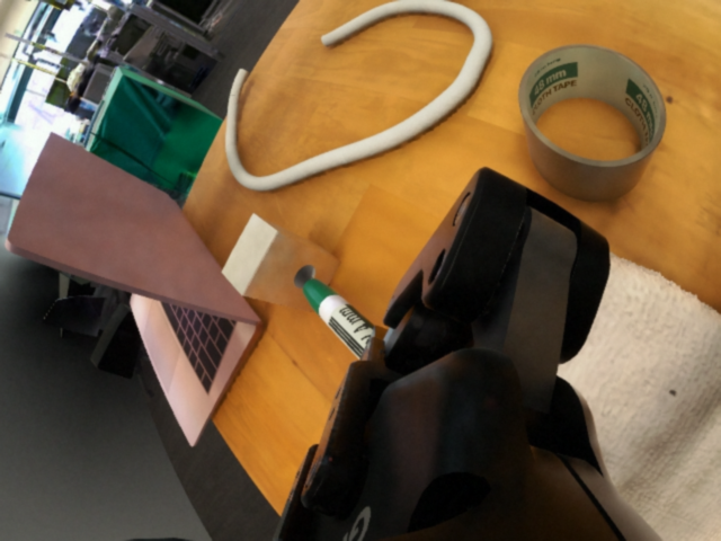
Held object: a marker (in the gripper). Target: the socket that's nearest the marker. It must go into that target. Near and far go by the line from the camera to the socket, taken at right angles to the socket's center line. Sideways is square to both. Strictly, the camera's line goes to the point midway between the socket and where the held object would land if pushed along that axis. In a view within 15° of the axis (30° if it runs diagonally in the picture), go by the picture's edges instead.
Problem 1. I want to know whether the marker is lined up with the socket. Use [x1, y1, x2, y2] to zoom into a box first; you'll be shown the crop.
[240, 230, 400, 390]
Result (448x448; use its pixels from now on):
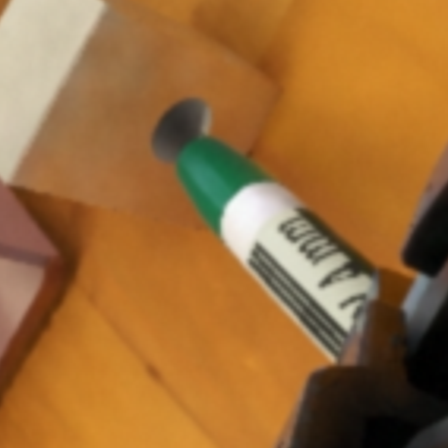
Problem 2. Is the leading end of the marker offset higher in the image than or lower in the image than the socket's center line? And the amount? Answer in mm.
lower, 2.8 mm
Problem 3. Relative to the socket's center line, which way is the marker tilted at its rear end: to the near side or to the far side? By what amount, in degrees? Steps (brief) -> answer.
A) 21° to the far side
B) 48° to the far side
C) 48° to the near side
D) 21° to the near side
If it were straight, the marker would be seen about 52° from end-on
It's seen about 31° from end-on
Its rear end leans 52 - 31 = 21° to the near side, so its leading end points to the far side
So: D
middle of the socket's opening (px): (182, 131)
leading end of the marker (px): (200, 161)
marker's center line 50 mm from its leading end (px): (291, 257)
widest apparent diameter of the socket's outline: 75 px
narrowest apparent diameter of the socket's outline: 48 px
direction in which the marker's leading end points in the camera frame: [-0.47, -0.33, 0.82]
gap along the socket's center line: 12.0 mm
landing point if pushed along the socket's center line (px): (171, 136)
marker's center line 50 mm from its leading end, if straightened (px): (348, 280)
